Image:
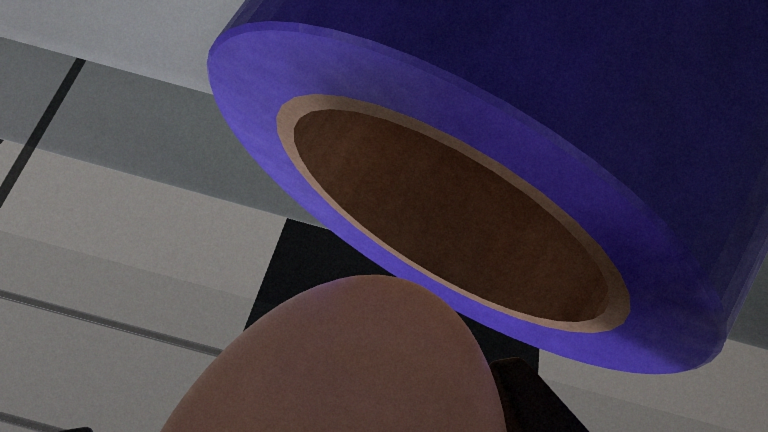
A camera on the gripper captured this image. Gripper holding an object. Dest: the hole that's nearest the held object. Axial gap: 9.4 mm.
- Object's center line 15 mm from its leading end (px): (368, 396)
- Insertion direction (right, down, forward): [0.51, -0.81, 0.30]
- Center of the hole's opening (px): (443, 224)
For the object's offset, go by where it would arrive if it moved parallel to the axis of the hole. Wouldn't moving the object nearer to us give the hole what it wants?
Yes
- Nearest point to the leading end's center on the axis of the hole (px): (407, 283)
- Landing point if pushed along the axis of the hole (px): (446, 227)
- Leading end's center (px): (410, 286)
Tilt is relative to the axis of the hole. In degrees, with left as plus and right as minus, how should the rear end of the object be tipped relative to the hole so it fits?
+9.6°
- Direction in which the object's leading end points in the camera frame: [0.35, -0.86, 0.37]
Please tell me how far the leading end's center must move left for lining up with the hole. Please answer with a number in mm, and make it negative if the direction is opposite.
0.6
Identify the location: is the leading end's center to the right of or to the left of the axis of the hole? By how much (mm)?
Right, 0.6 mm
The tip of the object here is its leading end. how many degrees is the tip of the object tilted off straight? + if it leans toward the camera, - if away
-4.1°
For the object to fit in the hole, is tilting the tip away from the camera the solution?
No
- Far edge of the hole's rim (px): (418, 265)
